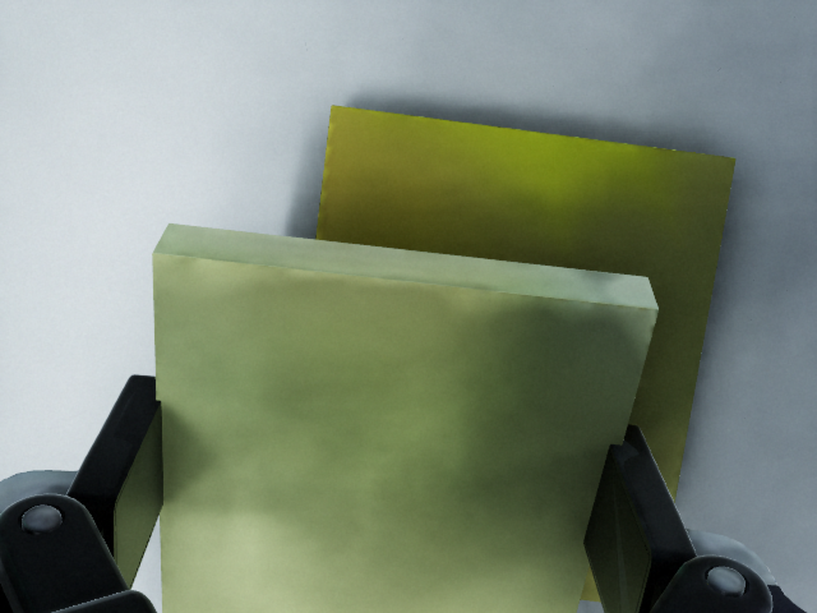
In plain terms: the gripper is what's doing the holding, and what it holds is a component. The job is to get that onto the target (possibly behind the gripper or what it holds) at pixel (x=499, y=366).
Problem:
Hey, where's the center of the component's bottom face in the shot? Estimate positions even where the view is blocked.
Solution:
(388, 440)

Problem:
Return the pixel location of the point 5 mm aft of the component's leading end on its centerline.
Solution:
(387, 458)

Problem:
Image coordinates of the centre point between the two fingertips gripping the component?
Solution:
(387, 422)

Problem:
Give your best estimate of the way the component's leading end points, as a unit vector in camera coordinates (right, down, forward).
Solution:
[0.01, -0.50, 0.87]

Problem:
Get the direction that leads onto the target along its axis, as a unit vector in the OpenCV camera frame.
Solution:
[0.01, -0.15, 0.99]

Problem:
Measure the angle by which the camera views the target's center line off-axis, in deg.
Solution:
13

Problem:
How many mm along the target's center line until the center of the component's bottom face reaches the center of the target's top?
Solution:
Unclear from nearly end-on: roughly 14 to 34 mm. A look from the side would help.

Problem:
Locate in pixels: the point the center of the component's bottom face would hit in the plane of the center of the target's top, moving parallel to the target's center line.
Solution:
(390, 416)

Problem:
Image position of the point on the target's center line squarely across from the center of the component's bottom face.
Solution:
(507, 386)

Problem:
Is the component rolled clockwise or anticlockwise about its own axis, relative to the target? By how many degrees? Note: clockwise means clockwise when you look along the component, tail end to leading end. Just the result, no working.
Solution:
0°

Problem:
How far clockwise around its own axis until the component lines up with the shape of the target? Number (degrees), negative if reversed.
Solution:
0

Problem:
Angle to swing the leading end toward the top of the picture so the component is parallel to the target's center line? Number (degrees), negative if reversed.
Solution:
-21

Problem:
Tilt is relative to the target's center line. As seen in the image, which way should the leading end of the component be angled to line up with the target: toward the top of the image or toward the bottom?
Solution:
bottom

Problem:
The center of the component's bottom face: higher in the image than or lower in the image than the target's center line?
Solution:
Lower

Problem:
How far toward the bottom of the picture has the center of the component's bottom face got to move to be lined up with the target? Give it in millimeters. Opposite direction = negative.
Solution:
-10

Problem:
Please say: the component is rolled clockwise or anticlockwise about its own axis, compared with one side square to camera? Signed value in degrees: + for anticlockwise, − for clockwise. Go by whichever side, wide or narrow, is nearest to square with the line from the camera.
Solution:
-4
